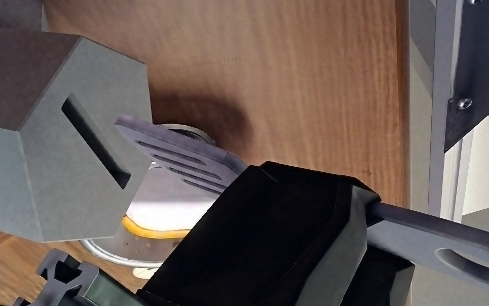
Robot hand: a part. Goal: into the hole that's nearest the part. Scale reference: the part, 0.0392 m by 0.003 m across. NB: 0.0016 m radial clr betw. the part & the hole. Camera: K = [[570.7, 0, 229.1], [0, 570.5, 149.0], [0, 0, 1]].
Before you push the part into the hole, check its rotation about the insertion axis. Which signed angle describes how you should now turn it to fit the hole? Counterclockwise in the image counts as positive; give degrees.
-8°

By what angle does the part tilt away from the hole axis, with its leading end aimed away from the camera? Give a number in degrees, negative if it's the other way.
17

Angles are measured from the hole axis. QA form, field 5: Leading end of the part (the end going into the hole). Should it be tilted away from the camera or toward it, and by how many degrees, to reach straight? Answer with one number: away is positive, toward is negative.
-17°

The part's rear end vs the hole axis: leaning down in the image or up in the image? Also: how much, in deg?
down, 5°

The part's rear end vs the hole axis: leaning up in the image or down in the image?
down

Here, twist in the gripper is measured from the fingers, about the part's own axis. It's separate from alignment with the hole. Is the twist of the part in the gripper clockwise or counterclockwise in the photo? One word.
counterclockwise

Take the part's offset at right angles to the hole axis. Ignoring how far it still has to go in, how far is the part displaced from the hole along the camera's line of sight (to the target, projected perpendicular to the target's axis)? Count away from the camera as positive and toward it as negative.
-8.5 mm

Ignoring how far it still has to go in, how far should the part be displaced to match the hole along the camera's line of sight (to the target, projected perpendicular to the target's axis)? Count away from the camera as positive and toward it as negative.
+8.5 mm

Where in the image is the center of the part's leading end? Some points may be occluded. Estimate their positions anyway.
x=149, y=152

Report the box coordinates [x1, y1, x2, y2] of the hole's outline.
[60, 91, 131, 190]

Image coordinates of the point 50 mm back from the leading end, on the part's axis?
x=299, y=201

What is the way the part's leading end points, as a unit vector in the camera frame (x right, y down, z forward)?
[-0.72, -0.20, 0.66]

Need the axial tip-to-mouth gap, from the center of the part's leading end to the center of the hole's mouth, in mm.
22.8 mm

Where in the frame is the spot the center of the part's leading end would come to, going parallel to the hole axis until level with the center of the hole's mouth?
x=82, y=139

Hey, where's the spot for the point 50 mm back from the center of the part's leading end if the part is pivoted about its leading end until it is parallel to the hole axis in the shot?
x=330, y=186

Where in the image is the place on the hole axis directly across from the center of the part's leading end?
x=165, y=157
